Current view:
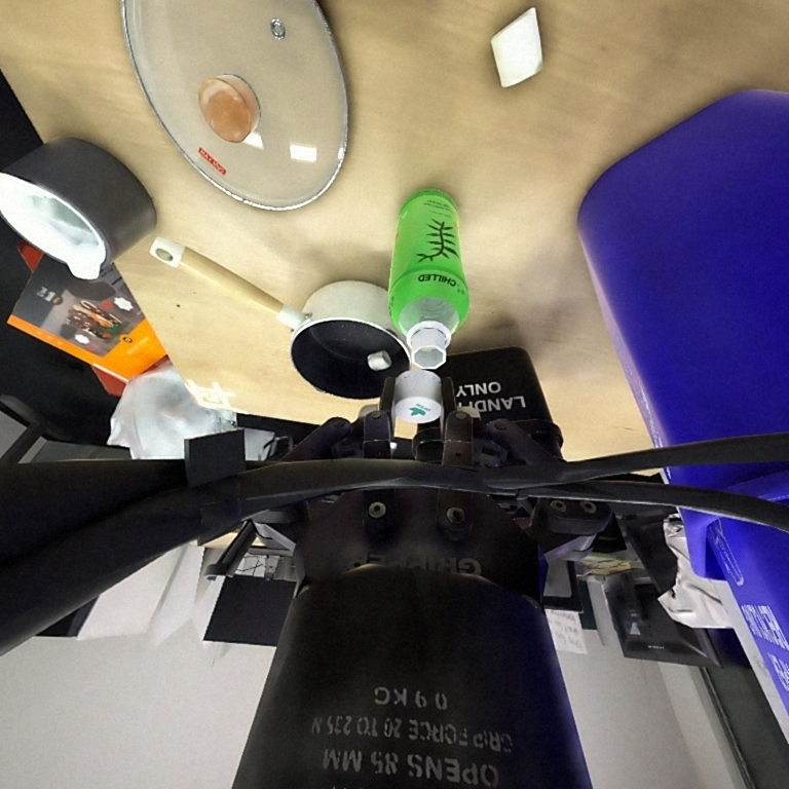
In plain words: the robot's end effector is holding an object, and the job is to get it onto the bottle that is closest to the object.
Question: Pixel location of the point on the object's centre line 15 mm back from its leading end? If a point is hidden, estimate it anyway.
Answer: [418, 403]

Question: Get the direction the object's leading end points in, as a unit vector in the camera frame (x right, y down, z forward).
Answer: [0.05, -0.81, 0.58]

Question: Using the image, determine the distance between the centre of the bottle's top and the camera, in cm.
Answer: 21.4 cm

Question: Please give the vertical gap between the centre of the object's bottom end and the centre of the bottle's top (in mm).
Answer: 26

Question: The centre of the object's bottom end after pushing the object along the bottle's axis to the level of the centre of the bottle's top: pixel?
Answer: [418, 354]

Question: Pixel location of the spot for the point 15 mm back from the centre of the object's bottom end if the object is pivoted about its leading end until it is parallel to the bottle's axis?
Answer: [417, 403]

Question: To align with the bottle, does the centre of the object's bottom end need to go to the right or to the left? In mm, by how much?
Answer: 7 mm right

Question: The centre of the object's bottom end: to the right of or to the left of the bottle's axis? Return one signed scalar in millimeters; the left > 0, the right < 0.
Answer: 7

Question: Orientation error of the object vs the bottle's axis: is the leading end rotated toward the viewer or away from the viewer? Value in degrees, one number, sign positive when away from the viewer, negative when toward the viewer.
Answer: -1

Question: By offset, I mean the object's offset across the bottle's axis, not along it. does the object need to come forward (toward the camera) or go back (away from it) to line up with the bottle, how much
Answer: back, 3 mm

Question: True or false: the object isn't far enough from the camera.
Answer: True

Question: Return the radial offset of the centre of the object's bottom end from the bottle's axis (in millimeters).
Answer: 7
